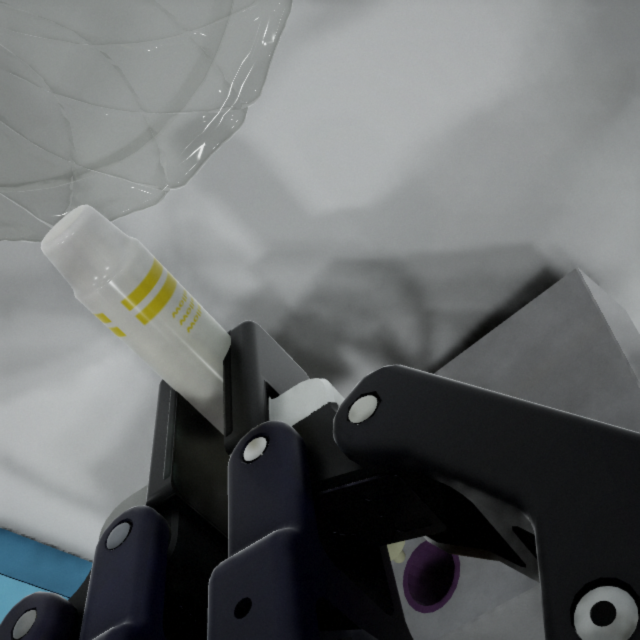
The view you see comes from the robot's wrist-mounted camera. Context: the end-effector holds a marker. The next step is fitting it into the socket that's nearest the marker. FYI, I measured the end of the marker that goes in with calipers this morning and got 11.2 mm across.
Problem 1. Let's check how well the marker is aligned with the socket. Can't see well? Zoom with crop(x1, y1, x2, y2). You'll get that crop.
crop(340, 500, 460, 620)
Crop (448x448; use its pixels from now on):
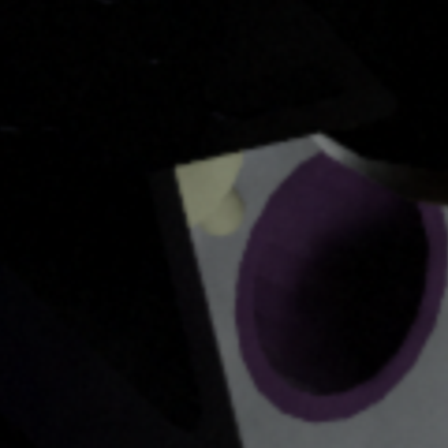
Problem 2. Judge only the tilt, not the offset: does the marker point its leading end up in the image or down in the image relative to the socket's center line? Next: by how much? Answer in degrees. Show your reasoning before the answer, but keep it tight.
Leading end at [232, 222]
10 mm back along its center line: [150, 141]
If it were straight, that would be at [124, 172]
The difference has a component of 38.7 px up in the image
At about 16.3 px/mm, that's 38.7 / 16.3 = 2.4 mm
Its back end leans asin(2.4 / 10) = 14° that way, so its leading end points down in the image
So: down, 14°
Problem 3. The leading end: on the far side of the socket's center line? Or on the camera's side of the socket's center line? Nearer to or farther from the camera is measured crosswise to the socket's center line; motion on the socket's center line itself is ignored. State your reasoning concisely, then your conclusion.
Leading end at [232, 222], socket at [338, 277]
Gap along the axis ≈ 7.4 mm
Pushed straight in, it lands at [308, 258]
Its miss has a component of 34.7 px away from the camera
Scale that way ≈ 11.08 px/mm
Offset = 34.7 / 11.08 = 3.1 mm
So: far side
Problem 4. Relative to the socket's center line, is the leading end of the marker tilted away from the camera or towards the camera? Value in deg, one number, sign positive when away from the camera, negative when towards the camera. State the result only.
5
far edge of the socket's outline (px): [264, 243]
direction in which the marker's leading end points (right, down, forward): [0.57, 0.66, 0.48]
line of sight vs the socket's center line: 45°
